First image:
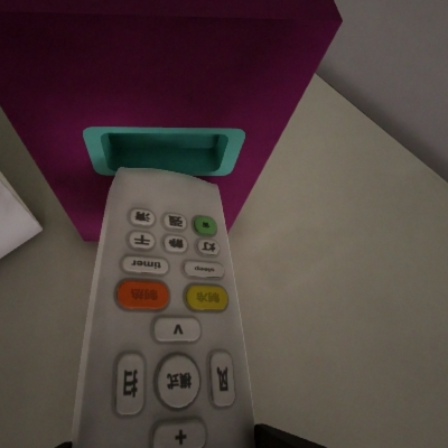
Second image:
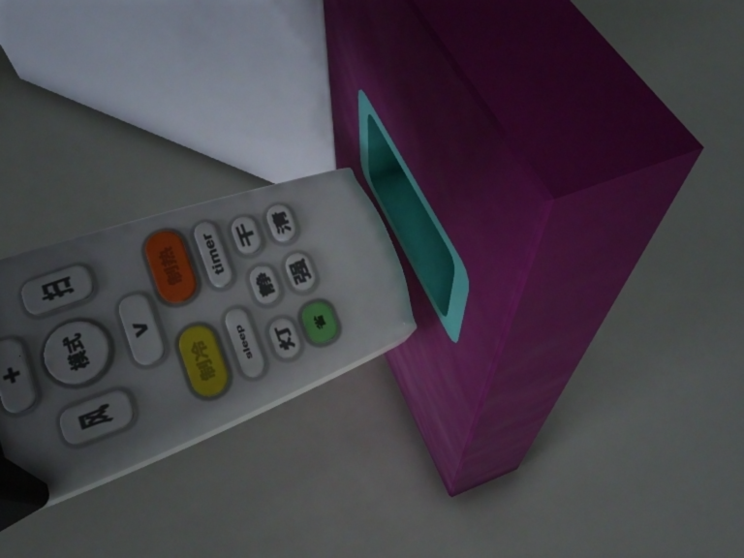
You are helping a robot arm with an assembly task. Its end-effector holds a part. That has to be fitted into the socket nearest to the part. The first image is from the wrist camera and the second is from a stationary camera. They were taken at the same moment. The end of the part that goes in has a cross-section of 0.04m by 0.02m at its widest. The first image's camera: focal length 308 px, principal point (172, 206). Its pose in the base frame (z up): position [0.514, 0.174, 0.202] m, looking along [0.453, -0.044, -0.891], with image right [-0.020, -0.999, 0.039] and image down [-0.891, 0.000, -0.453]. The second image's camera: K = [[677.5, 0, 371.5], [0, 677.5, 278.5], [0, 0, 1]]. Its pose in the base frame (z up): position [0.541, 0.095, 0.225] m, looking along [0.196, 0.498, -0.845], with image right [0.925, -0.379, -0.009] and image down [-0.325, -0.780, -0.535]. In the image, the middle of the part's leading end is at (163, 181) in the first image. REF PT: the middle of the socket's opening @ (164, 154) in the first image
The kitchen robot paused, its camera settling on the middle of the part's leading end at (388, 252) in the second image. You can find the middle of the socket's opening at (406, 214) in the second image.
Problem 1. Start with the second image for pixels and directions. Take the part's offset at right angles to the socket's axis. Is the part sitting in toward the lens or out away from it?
out
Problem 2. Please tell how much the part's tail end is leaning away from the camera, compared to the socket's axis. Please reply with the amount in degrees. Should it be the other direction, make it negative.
1.4
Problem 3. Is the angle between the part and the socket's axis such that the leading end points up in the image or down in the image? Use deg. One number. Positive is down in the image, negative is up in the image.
-0.9
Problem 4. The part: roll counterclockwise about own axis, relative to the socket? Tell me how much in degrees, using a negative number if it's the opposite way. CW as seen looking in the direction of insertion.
-19.1
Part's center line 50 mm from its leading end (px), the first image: (164, 321)
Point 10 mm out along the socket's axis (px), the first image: (164, 178)
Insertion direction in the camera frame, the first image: [-0.02, -0.89, 0.45]
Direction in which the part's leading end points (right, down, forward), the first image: [-0.02, -0.90, 0.43]
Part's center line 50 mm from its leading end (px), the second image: (167, 332)
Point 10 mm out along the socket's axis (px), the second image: (361, 229)
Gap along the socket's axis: 3.7 mm
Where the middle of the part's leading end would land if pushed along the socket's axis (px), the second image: (404, 247)
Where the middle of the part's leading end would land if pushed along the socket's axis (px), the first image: (163, 173)
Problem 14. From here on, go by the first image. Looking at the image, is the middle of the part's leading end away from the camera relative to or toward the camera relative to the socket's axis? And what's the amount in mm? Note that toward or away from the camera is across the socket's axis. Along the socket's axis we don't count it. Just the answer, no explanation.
Away, 12.2 mm
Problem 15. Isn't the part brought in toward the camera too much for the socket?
No
